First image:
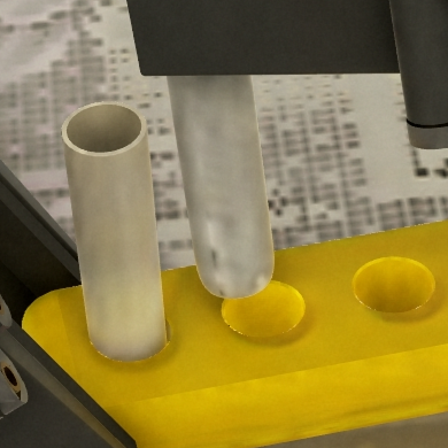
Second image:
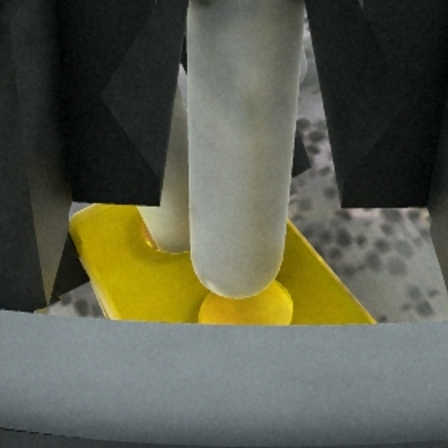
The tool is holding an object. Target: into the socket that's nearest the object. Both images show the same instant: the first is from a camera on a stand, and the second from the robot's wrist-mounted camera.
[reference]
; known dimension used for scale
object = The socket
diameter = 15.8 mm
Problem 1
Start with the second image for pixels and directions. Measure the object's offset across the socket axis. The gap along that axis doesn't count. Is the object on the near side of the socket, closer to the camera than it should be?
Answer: No

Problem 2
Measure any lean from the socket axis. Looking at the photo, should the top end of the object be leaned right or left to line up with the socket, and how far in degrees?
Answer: Left, 16°

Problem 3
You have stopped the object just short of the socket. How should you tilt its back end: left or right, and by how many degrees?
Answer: Left, 16°

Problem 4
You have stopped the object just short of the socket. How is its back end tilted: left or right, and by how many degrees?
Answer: Right, 16°

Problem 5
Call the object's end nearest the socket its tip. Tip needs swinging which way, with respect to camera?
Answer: Away from the camera.

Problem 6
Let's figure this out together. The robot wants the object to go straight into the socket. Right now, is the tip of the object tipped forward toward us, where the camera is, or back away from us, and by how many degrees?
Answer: Forward toward us, 4 degrees.
